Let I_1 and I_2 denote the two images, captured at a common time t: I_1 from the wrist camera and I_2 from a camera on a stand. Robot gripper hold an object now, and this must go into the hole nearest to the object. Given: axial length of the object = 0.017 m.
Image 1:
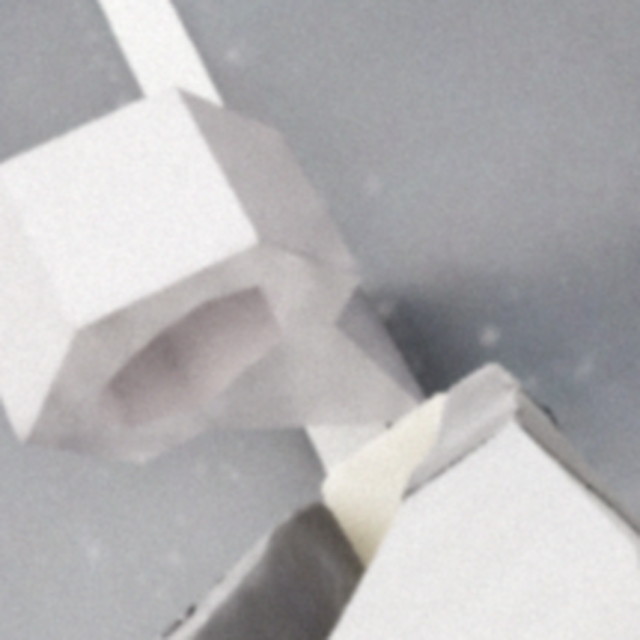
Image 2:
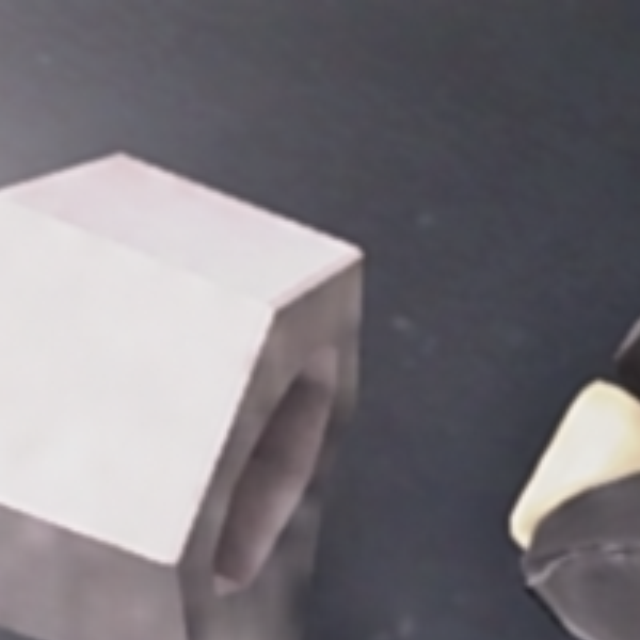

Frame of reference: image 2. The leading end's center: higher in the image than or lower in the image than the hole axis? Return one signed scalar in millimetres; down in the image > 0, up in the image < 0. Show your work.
Leading end at (548, 453), hole at (279, 472)
Gap along the axis ≈ 16.1 mm
Pushed straight in, it lands at (346, 374)
Its miss has a component of 115.4 px up in the image
Scale that way ≈ 13.83 px/mm
Offset = 115.4 / 13.83 = 8.3 mm
Final answer: -8.3
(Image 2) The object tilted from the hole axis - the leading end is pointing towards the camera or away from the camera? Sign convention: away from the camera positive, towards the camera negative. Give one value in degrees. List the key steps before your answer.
If it were straight, the object would be seen about 85° from end-on
It's seen about 93° from end-on
Its back end leans 93 - 85 = 8° away from the camera, so its leading end points towards the camera
Final answer: -8
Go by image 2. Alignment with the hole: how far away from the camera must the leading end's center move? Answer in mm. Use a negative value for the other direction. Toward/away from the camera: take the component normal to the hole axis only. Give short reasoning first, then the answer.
Image 2: leading end at (548, 453), hole at (279, 472)
Image 1: leading end at (391, 431), hole at (195, 359)
Let g be the gap along the axis, d the offset away from image 2's camera, and s the offset downward in image 2
s ≈ -8.3 mm
In image 2 it looks 17.7 mm out along the axis: 0.97 g + 0.25 d + 0.01 s = 17.7
In image 1 it looks 11.7 mm across the axis (right is positive): 0.89 d - 0.46 s = 11.7
Solving: g = 16.1 mm, d = 8.9 mm
Final answer: -8.9
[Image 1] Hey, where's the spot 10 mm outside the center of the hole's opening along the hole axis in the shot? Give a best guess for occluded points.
(243, 452)
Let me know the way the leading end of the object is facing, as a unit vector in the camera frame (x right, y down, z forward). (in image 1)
[-0.52, -0.82, 0.26]
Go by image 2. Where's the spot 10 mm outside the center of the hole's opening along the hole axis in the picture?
(415, 524)
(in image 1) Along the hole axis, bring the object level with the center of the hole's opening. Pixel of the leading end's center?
(307, 281)
